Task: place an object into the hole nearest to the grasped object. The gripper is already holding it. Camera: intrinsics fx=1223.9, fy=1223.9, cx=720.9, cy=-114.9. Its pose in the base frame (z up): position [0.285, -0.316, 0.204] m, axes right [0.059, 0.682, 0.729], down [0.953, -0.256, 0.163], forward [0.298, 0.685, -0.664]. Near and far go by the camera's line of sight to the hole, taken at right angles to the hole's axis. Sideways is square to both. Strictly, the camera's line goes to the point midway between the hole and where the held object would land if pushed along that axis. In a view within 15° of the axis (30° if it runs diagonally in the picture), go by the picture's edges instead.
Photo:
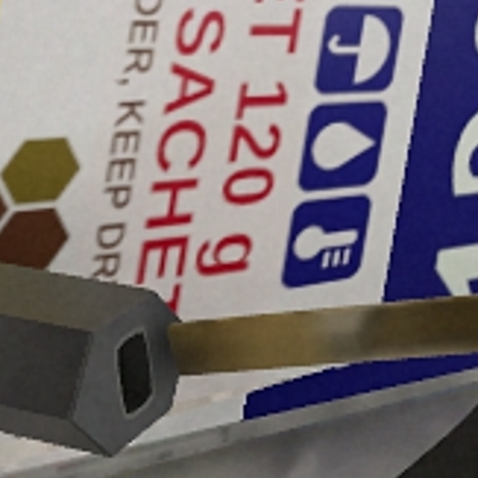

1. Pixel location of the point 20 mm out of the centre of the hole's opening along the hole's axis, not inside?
(284, 403)
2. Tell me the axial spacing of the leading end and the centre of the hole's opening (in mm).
2
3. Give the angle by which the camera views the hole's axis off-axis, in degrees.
50.3
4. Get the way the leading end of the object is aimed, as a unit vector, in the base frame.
[0.17, -0.53, -0.83]
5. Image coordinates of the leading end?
(178, 349)
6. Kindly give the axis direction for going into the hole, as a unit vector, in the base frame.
[0.00, -0.42, -0.91]
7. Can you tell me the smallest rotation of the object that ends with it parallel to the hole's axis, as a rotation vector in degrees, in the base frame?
[8, 9, -4]
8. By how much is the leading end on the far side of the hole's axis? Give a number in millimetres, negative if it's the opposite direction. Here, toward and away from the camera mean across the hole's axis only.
3
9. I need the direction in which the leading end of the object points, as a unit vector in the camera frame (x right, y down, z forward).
[-0.96, 0.16, 0.24]
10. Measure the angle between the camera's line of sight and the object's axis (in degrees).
51.3
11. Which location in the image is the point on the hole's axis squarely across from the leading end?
(151, 376)
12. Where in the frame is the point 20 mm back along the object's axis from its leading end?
(331, 336)
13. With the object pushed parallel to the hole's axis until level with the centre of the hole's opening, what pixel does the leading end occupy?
(162, 346)
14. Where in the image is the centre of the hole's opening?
(134, 372)
